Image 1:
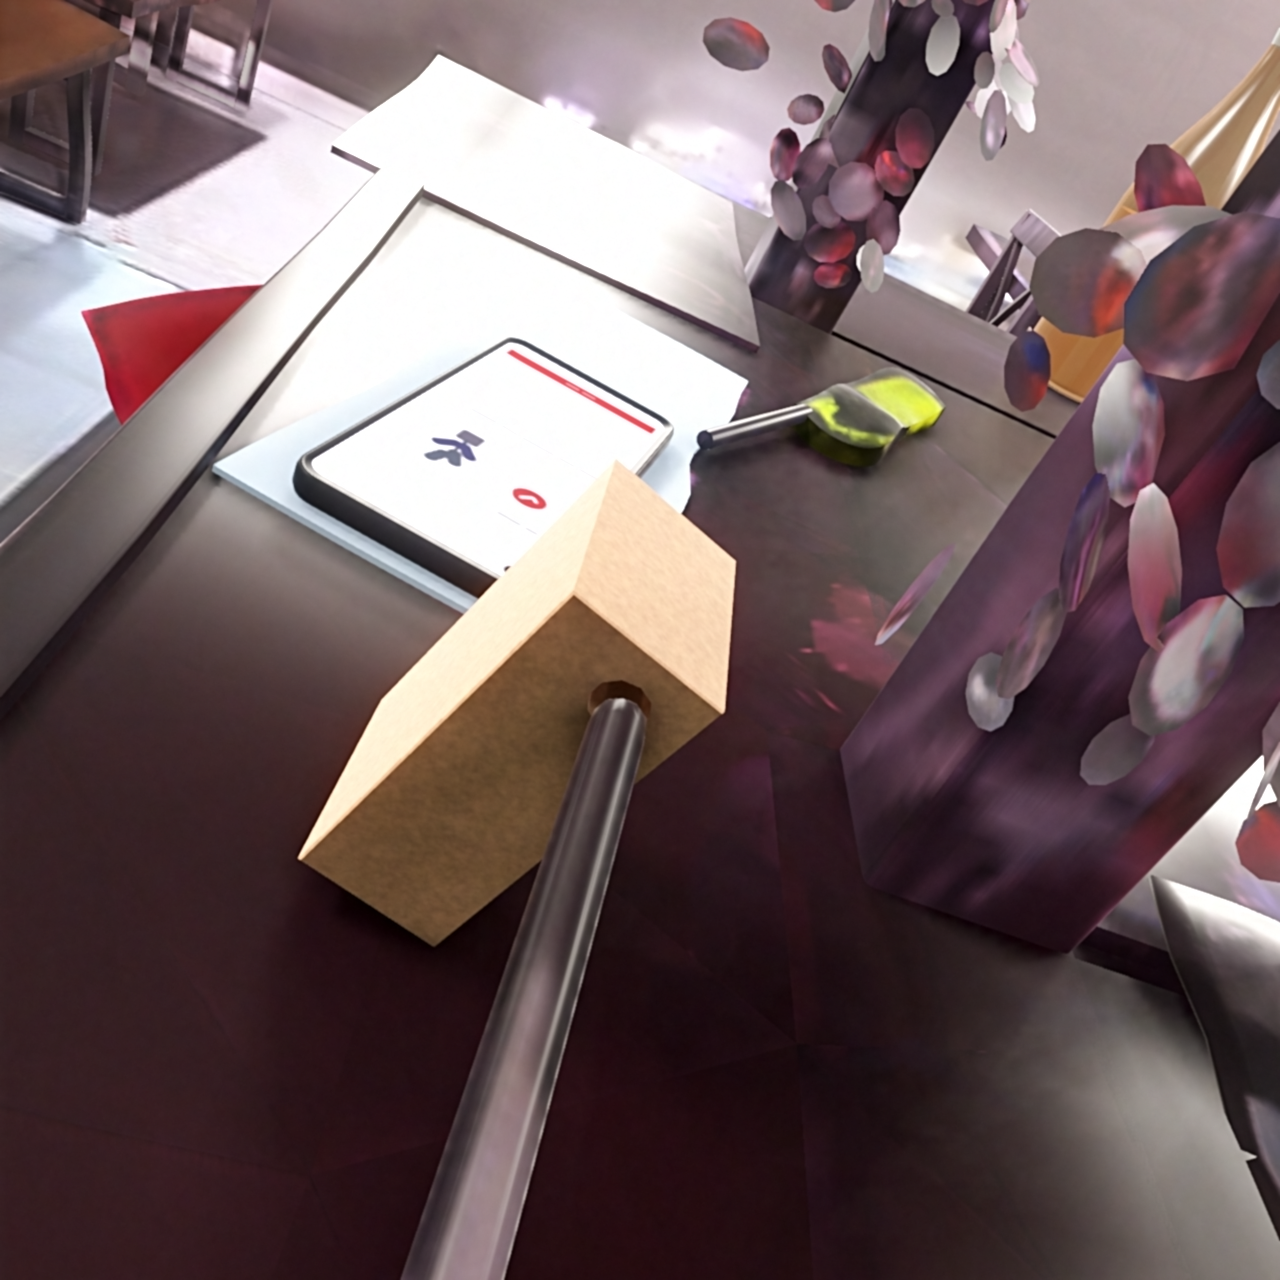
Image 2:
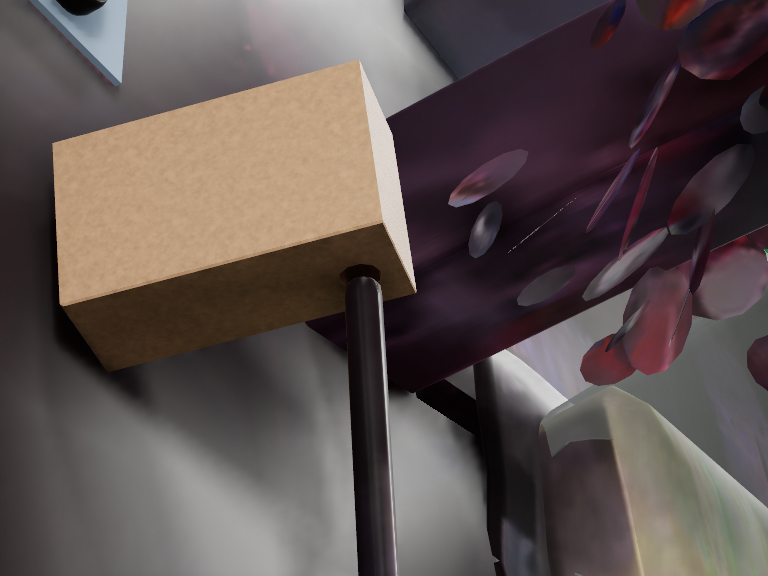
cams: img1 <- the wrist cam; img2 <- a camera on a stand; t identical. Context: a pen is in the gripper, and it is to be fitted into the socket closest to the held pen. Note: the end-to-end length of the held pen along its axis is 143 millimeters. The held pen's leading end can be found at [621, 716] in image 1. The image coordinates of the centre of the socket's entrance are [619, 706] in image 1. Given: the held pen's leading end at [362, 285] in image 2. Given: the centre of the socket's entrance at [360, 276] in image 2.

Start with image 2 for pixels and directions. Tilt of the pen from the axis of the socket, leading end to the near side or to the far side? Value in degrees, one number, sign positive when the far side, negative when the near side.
1
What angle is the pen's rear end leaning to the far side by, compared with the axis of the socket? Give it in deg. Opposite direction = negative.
-1
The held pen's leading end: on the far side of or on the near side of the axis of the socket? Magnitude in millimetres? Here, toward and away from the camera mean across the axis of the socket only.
0.5 mm to the far side
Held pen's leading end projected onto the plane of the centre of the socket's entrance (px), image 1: [623, 707]
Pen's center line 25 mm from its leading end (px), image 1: [586, 831]
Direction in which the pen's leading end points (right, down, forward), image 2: [-0.05, -0.80, 0.59]
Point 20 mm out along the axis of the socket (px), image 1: [601, 791]
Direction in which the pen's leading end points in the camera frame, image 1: [0.17, -0.56, 0.81]
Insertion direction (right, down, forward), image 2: [-0.12, -0.81, 0.58]
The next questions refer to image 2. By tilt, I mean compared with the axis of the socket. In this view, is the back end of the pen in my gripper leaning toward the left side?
Yes
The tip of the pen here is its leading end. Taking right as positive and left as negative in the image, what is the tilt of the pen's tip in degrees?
4°
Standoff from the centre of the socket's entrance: 2.1 mm
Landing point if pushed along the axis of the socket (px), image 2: [361, 277]
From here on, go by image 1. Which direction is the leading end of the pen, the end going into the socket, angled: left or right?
right
